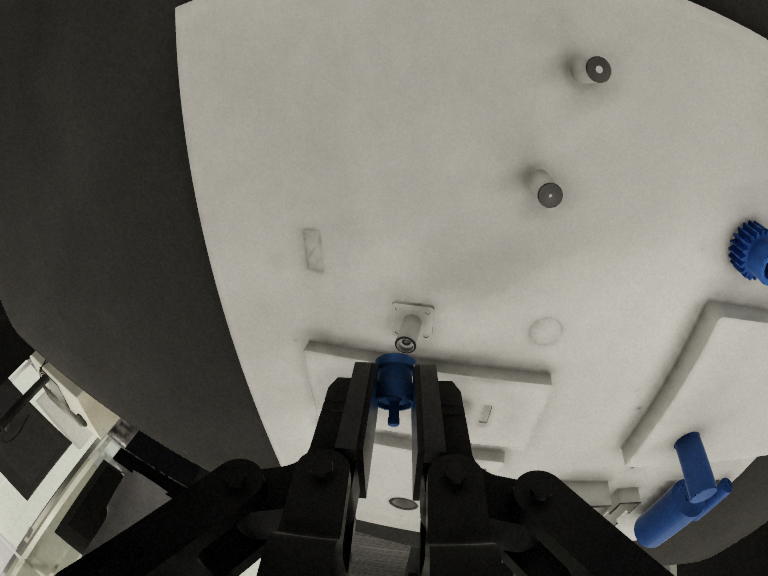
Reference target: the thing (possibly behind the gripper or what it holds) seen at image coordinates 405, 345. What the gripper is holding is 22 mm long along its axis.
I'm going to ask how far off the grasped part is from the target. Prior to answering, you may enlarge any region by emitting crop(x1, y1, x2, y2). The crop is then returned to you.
crop(310, 270, 520, 480)
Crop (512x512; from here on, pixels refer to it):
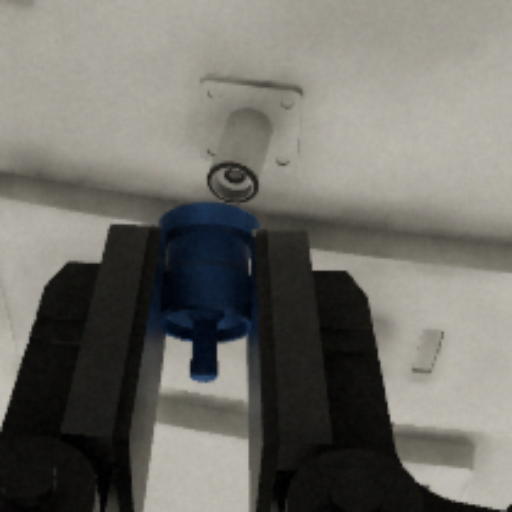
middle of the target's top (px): [232, 184]
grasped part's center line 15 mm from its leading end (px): [204, 326]
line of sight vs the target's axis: 42°
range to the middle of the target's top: 13.9 cm
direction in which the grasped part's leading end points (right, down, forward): [0.05, -0.76, 0.64]
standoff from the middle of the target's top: 18 mm
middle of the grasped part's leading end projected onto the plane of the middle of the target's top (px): [233, 147]
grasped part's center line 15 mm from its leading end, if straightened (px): [183, 304]

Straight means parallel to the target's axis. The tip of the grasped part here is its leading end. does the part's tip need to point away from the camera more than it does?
yes

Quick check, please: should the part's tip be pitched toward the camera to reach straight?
No

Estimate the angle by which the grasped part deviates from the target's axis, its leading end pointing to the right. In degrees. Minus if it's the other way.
-13

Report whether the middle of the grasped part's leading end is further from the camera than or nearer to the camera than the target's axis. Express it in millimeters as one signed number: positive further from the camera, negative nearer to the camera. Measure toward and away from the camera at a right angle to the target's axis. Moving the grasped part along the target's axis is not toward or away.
-7

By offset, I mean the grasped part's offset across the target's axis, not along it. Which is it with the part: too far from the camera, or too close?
Too close to the camera, 7 mm.
